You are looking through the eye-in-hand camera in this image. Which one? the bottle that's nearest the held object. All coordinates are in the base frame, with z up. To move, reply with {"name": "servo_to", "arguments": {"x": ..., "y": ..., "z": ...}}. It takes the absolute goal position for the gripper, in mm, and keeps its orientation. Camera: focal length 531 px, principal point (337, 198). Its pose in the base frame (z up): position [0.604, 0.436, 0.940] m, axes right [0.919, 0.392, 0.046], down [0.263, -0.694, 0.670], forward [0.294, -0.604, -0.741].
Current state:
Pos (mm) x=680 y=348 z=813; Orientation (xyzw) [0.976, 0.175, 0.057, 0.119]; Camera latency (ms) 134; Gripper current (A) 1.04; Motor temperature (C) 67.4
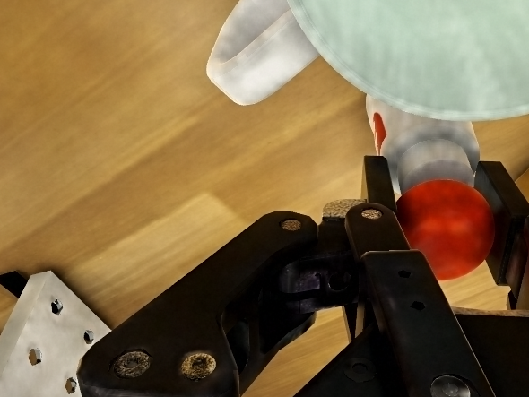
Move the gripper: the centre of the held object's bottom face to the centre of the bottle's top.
{"name": "servo_to", "arguments": {"x": 680, "y": 352, "z": 801}}
